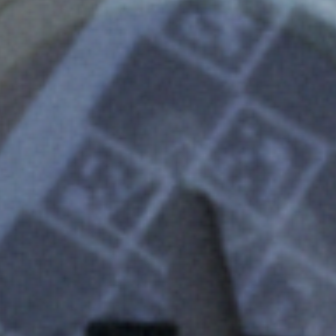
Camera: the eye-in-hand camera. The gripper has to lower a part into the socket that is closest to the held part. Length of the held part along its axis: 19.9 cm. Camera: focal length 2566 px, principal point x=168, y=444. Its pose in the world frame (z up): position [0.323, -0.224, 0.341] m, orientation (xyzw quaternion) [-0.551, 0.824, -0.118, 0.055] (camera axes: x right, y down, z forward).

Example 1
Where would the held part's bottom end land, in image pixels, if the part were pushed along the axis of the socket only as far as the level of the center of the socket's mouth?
x=190, y=214

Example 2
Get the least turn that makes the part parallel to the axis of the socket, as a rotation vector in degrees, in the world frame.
[11, 22, 0]

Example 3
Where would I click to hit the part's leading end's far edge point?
x=194, y=186

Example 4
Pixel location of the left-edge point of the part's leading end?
x=167, y=207

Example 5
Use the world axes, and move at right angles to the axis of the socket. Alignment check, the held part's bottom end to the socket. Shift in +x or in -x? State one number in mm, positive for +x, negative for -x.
1.0

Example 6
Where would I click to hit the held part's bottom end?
x=191, y=210

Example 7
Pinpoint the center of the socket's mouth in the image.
x=190, y=206

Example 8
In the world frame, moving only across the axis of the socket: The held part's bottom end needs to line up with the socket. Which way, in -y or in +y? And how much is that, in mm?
0.4 mm -y

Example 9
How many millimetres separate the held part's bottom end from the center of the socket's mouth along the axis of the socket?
1.2 mm

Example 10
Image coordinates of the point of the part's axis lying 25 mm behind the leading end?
x=193, y=226

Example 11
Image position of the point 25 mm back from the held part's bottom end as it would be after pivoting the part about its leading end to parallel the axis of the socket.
x=201, y=137

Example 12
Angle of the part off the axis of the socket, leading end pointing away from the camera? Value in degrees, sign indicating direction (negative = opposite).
24

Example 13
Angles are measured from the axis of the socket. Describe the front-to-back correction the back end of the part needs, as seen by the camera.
Leaning away from the camera

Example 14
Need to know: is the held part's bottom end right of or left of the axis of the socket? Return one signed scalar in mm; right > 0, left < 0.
0.2

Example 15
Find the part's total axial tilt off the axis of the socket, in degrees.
24
